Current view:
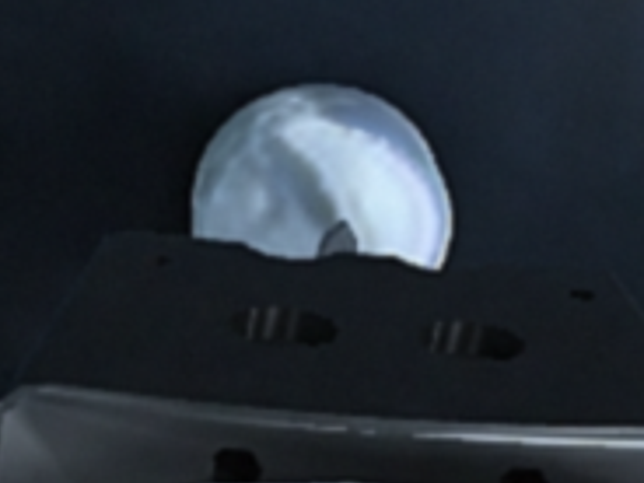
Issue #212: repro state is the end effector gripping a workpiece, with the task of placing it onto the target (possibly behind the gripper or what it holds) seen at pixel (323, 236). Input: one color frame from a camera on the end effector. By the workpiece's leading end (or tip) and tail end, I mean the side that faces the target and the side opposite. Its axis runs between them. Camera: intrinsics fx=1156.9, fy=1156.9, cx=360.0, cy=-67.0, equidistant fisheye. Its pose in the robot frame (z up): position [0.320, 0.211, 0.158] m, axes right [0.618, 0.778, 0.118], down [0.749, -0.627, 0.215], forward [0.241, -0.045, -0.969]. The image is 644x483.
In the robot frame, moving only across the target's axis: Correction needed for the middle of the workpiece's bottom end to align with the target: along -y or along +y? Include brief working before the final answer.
Move right ≈ 0.5 mm, along [0.49, 0.87, 0.00]
Move farther from the camera ≈ -2.6 mm, along [0.87, -0.49, 0.00]
y: 0.5 × 0.87 + -2.6 × -0.49 = 1.7 mm
Final answer: +y
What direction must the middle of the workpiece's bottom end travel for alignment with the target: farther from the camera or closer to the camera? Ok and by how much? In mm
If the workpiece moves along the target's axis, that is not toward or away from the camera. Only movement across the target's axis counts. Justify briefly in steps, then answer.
Leading end at x=328, y=278, target at x=323, y=236
Gap along the axis ≈ 7.6 mm
Pushed straight on, it lands at x=323, y=252
Its miss has a component of 15.9 px farther from the camera
Scale that way ≈ 6.21 px/mm
Offset = 15.9 / 6.21 = 2.6 mm
Final answer: Closer, 2.6 mm
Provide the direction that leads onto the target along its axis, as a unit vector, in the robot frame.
[0.00, 0.00, -1.00]
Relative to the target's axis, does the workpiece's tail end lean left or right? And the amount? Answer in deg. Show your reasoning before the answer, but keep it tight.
Leading end at x=328, y=278
10 mm back along its center line: x=325, y=316
If it were straight, that would be at x=335, y=316
The difference has a component of 9.6 px left
At about 7.87 px/mm, that's 9.6 / 7.87 = 1.2 mm
Its tail end leans asin(1.2 / 10) = 7° that way, so its leading end points right
Final answer: Left, 7°
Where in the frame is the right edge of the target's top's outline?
x=448, y=212
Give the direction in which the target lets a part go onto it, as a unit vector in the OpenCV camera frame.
[-0.12, -0.22, 0.97]
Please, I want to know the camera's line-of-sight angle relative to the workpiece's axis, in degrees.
30°
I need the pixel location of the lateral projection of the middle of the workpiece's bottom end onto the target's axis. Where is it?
x=328, y=262
